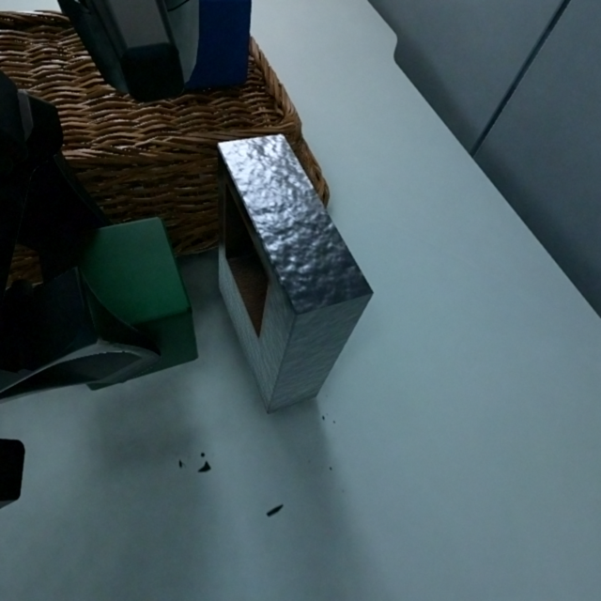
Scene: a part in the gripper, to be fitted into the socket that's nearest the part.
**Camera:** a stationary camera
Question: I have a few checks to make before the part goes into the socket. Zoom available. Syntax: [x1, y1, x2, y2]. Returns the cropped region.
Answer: [0, 110, 340, 450]
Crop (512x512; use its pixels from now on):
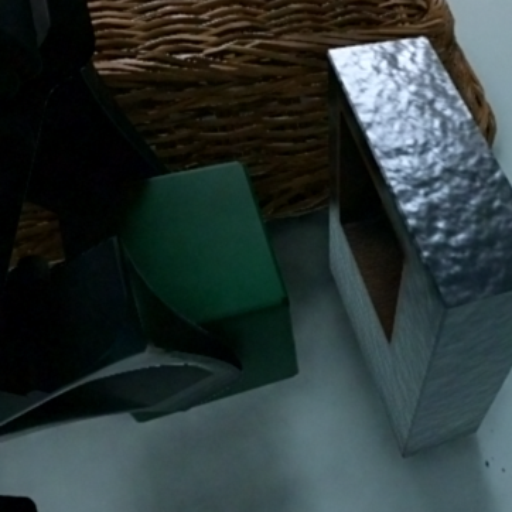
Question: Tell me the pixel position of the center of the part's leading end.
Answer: (274, 273)
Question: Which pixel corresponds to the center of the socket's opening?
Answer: (366, 234)
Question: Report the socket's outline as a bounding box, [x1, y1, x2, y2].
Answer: [339, 108, 405, 347]
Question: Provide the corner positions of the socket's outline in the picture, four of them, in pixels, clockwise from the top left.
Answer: (340, 108), (405, 253), (390, 347), (339, 221)
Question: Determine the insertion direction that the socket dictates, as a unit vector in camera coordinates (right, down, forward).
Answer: [0.91, -0.26, 0.33]
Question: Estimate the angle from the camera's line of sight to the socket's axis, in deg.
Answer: 77
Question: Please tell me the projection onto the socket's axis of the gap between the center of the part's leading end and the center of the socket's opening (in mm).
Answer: 28.0
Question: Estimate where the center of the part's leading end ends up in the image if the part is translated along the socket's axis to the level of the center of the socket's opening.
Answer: (362, 251)
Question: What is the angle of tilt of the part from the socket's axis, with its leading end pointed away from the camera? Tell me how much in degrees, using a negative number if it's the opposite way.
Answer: -1
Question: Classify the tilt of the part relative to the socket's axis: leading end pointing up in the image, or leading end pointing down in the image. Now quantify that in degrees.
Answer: 0°
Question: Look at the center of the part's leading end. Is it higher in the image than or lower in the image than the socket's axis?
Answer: Lower
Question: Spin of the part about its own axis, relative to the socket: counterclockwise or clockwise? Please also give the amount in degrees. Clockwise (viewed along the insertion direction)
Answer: 2° clockwise
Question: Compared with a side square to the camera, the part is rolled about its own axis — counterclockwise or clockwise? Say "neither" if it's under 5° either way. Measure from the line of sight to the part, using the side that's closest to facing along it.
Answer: Counterclockwise
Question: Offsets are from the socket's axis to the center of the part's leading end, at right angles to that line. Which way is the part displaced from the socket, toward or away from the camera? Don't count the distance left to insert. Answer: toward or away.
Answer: away
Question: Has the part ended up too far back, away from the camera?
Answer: Yes
